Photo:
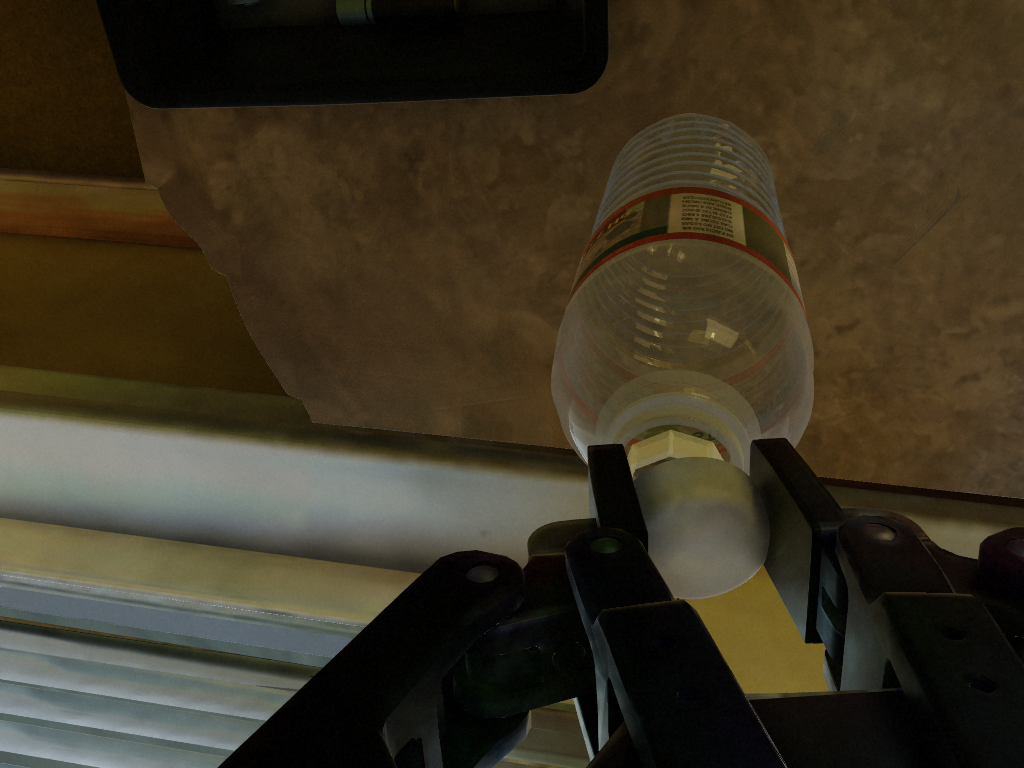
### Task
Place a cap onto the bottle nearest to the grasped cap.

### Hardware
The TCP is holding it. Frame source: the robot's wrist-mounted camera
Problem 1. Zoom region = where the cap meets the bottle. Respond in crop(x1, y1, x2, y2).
crop(550, 390, 800, 640)
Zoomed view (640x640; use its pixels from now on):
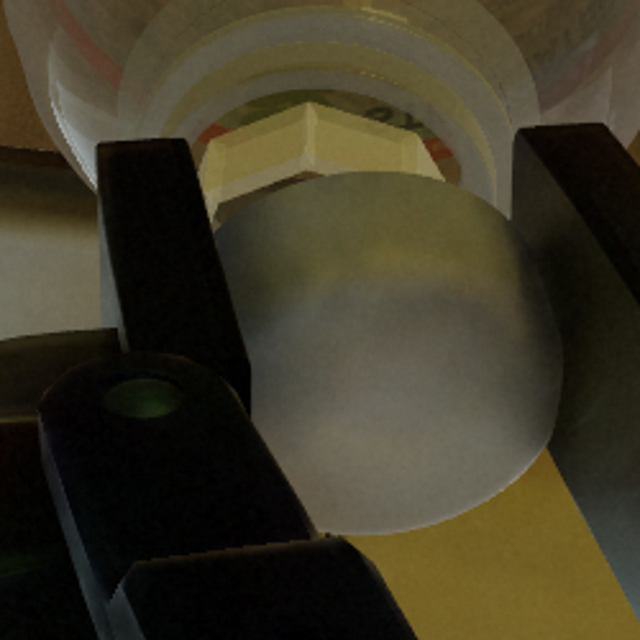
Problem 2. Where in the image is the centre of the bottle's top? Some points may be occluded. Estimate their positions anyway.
(317, 273)
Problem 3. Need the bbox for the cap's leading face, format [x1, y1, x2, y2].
[169, 168, 540, 447]
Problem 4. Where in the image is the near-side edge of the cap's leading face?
(361, 167)
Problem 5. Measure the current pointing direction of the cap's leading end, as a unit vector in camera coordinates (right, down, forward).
[0.00, -0.54, 0.84]
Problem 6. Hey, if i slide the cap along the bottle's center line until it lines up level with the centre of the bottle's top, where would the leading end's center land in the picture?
(355, 269)
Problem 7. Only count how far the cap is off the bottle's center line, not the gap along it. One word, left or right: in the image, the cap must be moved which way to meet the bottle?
left
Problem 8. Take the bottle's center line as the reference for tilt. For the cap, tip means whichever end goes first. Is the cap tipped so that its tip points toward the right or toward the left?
Its tip points toward the left.
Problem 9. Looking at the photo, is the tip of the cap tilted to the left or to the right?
To the left.
